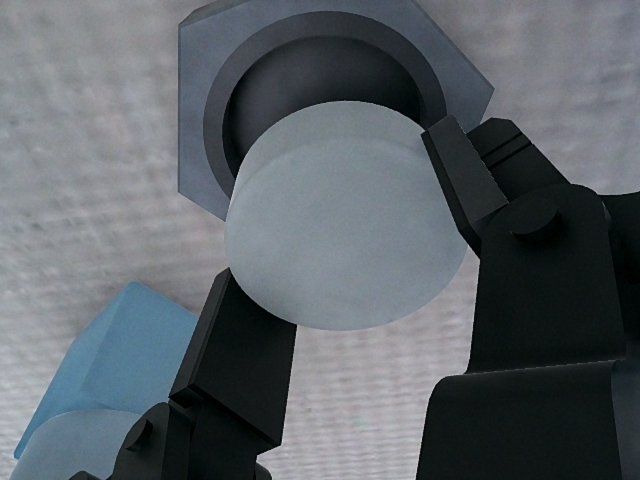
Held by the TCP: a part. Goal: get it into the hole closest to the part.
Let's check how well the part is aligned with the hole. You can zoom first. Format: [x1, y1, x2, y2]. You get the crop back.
[160, 0, 530, 370]
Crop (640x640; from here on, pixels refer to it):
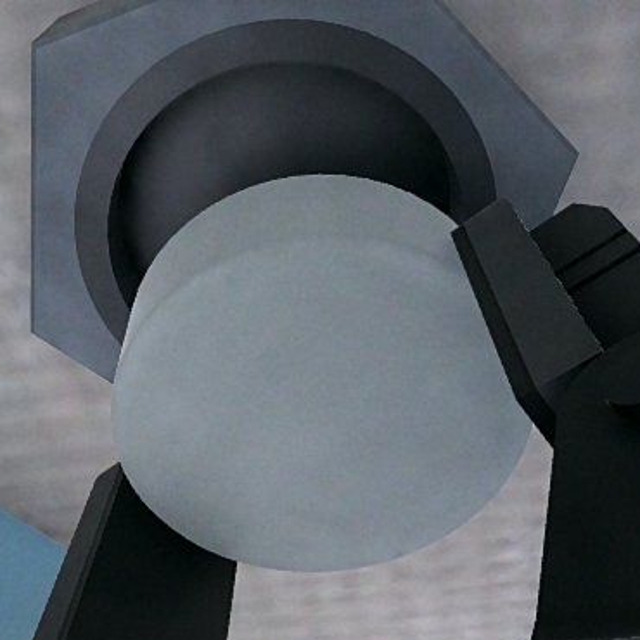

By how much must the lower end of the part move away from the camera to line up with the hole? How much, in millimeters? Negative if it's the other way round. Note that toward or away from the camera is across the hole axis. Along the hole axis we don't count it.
-7

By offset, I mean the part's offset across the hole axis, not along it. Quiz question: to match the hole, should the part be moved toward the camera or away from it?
Toward it

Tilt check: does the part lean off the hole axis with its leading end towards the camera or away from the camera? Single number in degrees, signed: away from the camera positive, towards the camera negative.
-1

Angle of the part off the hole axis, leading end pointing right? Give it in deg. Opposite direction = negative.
0

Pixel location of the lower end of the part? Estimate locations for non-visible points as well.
(314, 352)

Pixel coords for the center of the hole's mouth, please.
(286, 250)

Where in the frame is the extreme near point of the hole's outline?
(267, 60)

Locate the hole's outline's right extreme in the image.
(464, 232)

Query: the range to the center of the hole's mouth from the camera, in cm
11.8 cm

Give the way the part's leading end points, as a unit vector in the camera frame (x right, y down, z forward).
[-0.02, -0.62, 0.79]

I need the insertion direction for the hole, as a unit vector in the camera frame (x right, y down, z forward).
[-0.02, -0.61, 0.80]

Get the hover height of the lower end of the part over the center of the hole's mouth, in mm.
18

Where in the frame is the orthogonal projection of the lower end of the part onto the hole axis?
(290, 310)

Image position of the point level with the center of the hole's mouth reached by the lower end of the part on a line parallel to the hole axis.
(307, 289)

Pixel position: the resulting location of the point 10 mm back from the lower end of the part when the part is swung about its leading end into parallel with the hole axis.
(319, 394)
